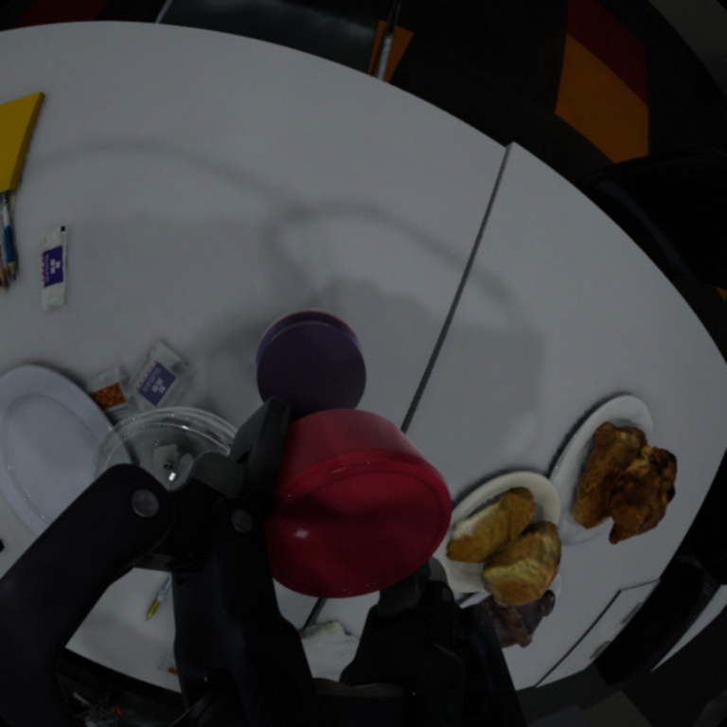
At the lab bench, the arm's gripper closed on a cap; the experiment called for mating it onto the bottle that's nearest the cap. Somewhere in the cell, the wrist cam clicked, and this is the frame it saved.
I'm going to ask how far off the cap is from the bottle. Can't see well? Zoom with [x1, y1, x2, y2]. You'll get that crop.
[90, 260, 500, 670]
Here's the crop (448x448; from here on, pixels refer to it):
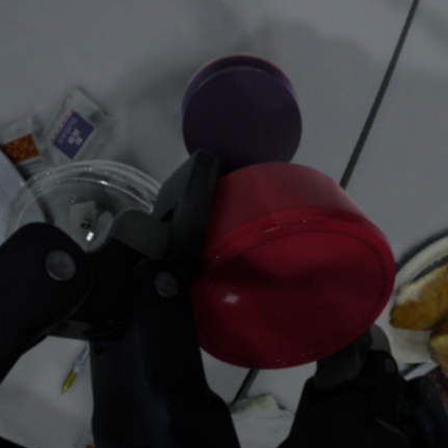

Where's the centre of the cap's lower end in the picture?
(269, 242)

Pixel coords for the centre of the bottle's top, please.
(242, 129)

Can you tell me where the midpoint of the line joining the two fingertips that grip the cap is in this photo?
(263, 215)

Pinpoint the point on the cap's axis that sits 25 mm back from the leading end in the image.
(294, 301)

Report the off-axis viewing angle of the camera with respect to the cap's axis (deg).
38 degrees

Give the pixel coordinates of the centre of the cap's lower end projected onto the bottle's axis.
(248, 161)

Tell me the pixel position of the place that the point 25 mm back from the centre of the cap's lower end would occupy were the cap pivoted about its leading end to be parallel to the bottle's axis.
(282, 296)

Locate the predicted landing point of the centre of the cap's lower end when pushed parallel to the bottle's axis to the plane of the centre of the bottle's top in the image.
(258, 195)

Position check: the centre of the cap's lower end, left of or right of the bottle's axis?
right

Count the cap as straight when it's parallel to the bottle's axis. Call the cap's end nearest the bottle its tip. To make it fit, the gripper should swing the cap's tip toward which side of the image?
Right

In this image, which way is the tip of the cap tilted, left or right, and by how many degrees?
Left, 6 degrees

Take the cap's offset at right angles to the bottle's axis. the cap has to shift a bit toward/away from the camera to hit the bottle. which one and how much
toward, 25 mm

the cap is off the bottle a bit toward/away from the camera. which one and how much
away, 25 mm

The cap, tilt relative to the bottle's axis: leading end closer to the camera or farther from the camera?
closer
